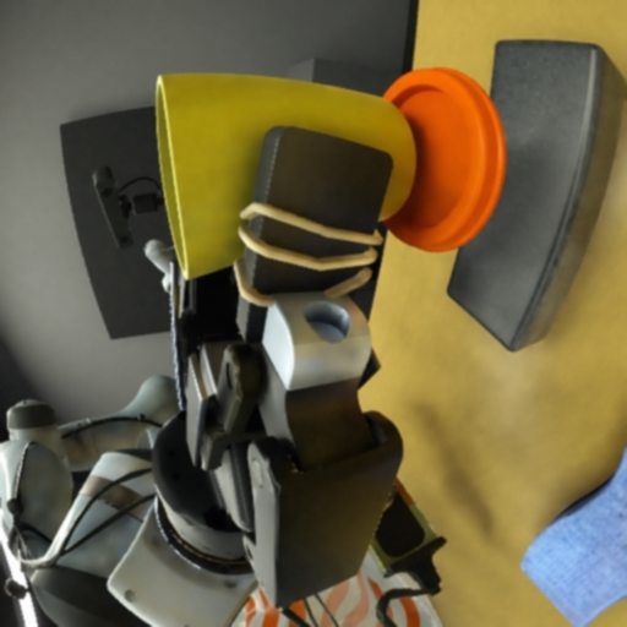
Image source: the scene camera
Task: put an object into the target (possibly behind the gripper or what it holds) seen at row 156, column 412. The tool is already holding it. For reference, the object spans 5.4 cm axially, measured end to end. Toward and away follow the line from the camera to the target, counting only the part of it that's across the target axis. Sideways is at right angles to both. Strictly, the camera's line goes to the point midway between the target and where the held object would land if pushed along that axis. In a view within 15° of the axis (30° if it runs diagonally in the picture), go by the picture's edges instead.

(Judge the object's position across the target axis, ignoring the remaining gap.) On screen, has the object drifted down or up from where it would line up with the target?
Down

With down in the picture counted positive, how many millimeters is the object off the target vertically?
1.8 mm

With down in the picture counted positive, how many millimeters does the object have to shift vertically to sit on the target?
-1.8 mm

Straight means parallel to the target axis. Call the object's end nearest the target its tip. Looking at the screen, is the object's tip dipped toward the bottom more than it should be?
No

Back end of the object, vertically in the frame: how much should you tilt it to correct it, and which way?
3.1°, up

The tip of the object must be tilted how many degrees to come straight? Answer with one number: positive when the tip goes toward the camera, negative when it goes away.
+9.5°

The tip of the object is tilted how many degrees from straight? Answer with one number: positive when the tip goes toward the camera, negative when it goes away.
-9.5°

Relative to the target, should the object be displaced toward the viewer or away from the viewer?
Toward the viewer

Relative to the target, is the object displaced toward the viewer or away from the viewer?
Away from the viewer

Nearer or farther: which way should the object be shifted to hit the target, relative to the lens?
Nearer
